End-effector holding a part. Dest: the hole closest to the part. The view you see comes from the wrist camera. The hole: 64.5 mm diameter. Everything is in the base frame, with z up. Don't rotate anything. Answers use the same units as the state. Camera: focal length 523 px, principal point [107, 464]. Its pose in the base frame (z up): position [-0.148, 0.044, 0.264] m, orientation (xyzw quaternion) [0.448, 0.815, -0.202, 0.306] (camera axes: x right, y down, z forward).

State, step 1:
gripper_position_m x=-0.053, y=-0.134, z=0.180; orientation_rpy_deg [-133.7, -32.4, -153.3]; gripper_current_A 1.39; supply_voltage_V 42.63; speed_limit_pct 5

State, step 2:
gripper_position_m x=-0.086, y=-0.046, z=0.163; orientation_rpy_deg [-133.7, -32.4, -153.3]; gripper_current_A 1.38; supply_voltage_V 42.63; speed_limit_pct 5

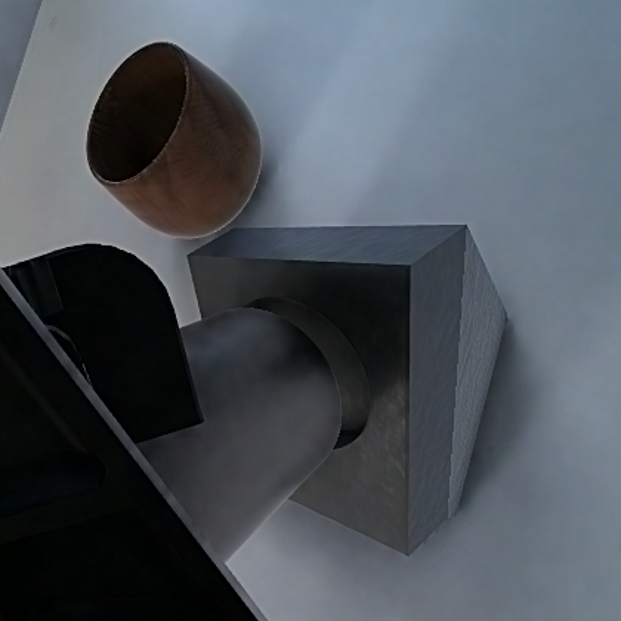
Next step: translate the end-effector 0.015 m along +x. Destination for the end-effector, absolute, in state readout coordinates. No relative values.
x=-0.071, y=-0.046, z=0.163
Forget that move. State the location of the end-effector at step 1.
x=-0.053, y=-0.134, z=0.180
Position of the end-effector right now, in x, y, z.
x=-0.086, y=-0.046, z=0.163
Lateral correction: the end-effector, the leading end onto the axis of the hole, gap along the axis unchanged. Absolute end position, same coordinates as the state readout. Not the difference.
x=-0.080, y=-0.049, z=0.157
